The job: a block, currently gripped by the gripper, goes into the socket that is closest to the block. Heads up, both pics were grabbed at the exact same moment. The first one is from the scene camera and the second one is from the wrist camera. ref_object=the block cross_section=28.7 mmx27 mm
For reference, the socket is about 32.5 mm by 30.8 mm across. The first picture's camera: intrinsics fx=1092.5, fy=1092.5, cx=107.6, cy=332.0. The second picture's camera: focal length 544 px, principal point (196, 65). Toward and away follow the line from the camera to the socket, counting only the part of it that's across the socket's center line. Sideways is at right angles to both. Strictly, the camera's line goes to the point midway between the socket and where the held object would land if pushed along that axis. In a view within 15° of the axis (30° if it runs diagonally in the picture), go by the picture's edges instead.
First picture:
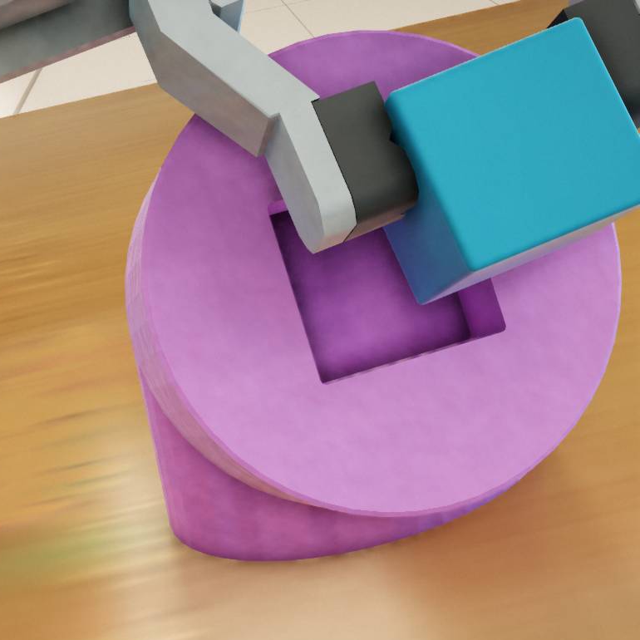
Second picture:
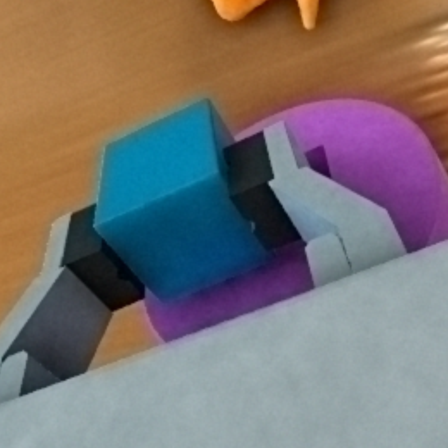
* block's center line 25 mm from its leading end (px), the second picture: (162, 167)
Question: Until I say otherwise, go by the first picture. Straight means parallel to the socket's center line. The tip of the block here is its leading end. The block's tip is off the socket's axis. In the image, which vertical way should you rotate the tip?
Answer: Up
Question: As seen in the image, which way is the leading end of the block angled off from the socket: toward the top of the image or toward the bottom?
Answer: bottom
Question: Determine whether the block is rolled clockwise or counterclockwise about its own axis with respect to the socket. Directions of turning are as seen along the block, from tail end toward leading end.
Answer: counterclockwise
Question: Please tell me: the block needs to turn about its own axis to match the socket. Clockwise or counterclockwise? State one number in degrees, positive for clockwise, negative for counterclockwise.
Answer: 6
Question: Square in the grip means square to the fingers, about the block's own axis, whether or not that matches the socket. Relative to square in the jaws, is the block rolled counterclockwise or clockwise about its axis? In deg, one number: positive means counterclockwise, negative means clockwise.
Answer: 1
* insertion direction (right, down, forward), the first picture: [-0.08, 0.10, 0.99]
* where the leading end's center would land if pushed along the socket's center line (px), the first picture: (452, 203)
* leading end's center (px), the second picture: (213, 237)
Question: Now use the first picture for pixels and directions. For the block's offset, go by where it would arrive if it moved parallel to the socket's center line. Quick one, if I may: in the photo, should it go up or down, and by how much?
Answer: Down, 4.5 mm
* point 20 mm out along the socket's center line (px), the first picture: (433, 245)
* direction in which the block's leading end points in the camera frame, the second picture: [0.46, 0.76, 0.46]
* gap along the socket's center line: 5.0 mm
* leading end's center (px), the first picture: (465, 196)
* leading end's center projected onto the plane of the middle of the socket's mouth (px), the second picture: (224, 250)
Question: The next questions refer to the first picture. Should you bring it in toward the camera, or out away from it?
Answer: In toward the camera
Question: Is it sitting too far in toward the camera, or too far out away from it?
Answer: Too far out away from it
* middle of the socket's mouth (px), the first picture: (387, 267)
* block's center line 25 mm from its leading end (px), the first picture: (518, 149)
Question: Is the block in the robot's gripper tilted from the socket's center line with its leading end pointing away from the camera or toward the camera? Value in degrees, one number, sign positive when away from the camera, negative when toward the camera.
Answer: 5
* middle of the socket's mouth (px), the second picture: (272, 208)
